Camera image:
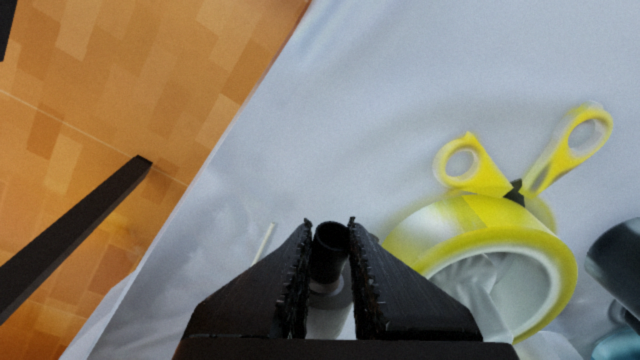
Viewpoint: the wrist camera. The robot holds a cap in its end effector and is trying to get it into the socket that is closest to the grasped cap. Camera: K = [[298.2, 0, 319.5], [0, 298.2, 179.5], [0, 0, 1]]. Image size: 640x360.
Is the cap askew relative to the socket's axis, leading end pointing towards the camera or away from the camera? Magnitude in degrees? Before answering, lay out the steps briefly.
Leading end at (322, 269)
20 mm back along its center line: (332, 242)
If it were straight, that would be at (332, 238)
The difference has a component of 3.7 px towards the camera
At about 1.32 px/mm, that's 3.7 / 1.32 = 2.8 mm
Its rear end leans asin(2.8 / 20) = 8° that way, so its leading end points away from the camera
=> away, 8 degrees
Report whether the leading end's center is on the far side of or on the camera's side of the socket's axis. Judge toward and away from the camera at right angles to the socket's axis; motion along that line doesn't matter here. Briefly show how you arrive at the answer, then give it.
Leading end at (322, 269), socket at (320, 277)
Gap along the axis ≈ 3.4 mm
Pushed straight in, it lands at (321, 274)
Its miss has a component of 2.5 px away from the camera
Scale that way ≈ 1.44 px/mm
Offset = 2.5 / 1.44 = 1.7 mm
=> far side
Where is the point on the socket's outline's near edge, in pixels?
(315, 291)
